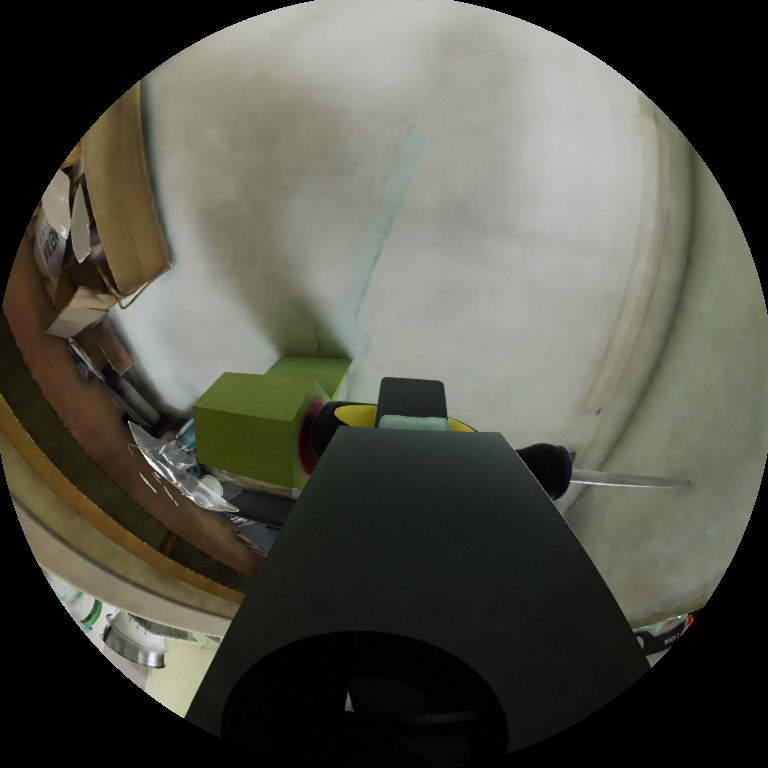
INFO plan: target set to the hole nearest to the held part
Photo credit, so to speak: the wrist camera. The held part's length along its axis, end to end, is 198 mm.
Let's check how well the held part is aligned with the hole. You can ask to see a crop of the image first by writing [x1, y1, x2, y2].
[230, 380, 390, 540]
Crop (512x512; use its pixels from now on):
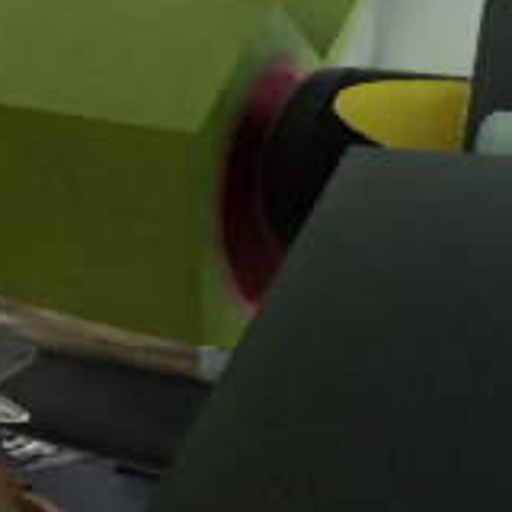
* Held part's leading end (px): [279, 155]
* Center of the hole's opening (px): [273, 188]
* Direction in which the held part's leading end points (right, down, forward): [-0.97, -0.19, 0.15]
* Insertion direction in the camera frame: [-0.99, -0.07, 0.14]
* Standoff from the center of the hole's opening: 1.6 mm
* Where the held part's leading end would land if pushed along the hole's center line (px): [266, 154]

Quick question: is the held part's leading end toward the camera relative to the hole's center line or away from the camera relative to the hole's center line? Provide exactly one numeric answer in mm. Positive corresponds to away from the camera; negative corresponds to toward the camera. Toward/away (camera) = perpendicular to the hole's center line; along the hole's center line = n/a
-3.6

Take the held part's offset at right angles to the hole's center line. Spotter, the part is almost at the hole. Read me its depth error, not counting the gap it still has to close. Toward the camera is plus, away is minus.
+3.6 mm

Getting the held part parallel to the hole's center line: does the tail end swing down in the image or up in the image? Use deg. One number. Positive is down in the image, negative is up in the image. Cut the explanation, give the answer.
-7

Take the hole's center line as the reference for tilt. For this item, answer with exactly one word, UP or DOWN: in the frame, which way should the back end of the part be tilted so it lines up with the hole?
UP
